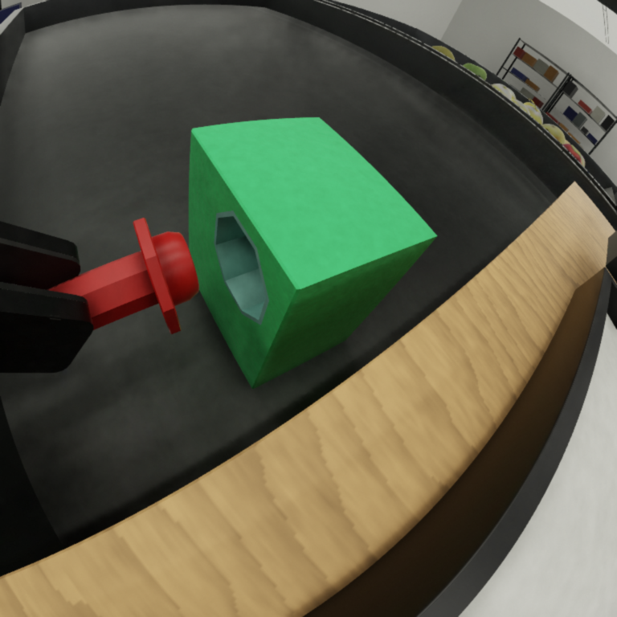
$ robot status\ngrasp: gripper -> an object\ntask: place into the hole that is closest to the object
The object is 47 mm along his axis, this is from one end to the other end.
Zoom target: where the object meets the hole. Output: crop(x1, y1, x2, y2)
crop(30, 80, 340, 390)
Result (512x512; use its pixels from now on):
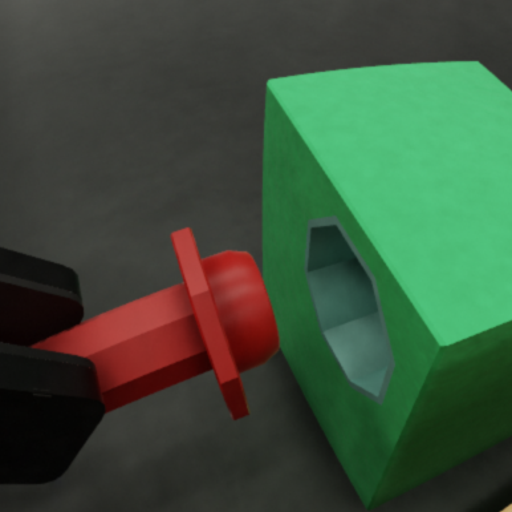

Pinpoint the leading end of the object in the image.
(262, 301)

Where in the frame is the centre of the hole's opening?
(342, 310)

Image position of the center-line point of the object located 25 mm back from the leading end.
(110, 359)

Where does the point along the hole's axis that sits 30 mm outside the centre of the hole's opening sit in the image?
(177, 371)

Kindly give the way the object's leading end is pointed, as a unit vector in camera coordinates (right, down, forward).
[0.84, -0.36, 0.42]

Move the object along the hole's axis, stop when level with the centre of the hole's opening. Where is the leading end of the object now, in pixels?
(345, 274)

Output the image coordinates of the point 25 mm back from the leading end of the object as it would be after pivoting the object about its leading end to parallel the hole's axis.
(108, 359)

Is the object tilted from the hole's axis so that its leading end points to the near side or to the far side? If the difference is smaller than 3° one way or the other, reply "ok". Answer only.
Near side

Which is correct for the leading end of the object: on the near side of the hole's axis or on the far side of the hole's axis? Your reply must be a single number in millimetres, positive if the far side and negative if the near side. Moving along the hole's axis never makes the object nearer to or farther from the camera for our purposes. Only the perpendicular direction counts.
-6.6

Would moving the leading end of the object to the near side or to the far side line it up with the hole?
Far side

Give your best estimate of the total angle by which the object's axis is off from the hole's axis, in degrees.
4°
